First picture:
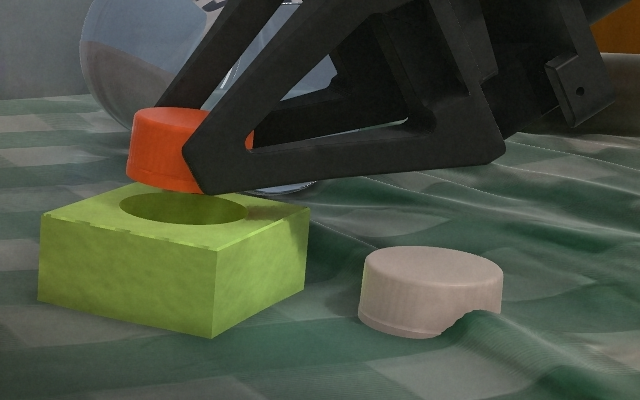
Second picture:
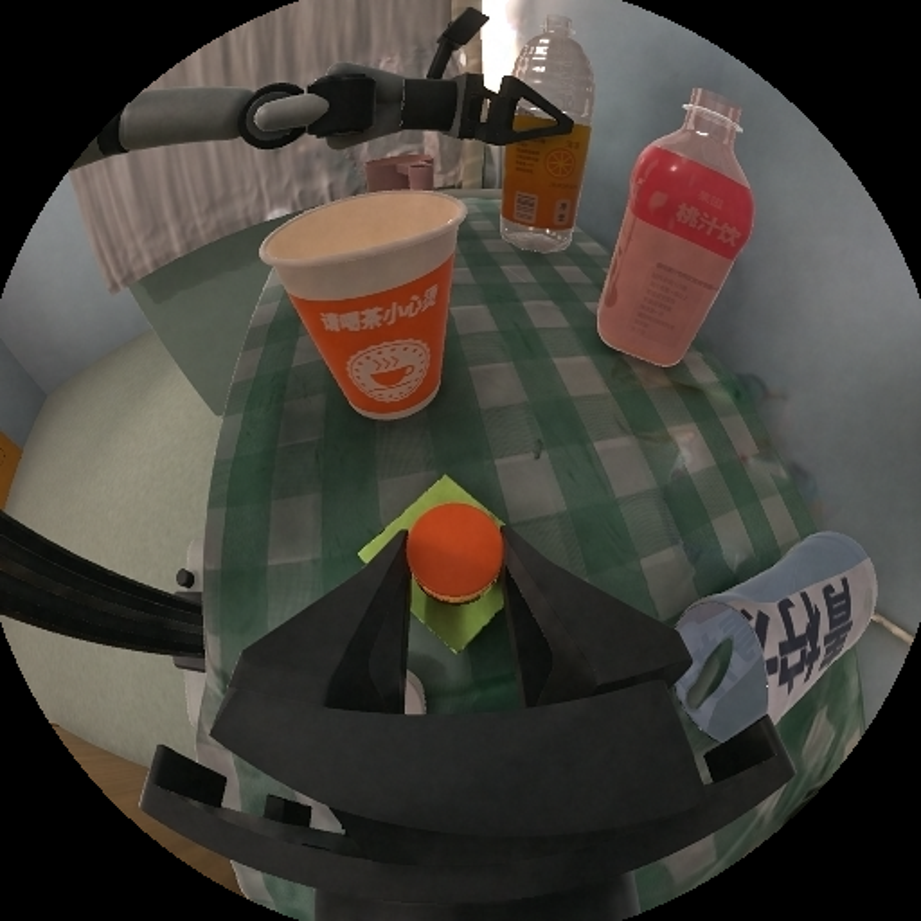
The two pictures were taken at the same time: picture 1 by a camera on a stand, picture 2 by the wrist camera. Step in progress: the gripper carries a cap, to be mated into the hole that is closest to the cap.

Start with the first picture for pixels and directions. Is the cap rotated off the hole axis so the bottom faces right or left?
Left

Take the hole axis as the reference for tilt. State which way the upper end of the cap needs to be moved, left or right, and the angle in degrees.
Left, 2.8 degrees

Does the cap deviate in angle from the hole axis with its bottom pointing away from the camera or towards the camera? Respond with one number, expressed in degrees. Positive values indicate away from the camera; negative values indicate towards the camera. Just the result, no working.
-0.8
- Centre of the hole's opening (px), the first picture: [184, 208]
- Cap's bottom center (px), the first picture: [187, 178]
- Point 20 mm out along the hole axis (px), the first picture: [188, 135]
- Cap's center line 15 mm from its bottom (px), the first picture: [194, 123]
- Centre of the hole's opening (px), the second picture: [455, 561]
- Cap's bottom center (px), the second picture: [455, 557]
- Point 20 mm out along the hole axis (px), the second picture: [455, 547]
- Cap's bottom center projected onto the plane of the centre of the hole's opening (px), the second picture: [455, 562]
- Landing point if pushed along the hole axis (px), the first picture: [185, 208]

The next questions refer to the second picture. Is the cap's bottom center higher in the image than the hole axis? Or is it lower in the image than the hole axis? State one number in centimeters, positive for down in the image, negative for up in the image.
0.0

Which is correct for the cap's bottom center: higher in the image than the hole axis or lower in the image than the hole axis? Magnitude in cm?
0.0 cm

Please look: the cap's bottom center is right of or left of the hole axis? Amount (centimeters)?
0.0 cm
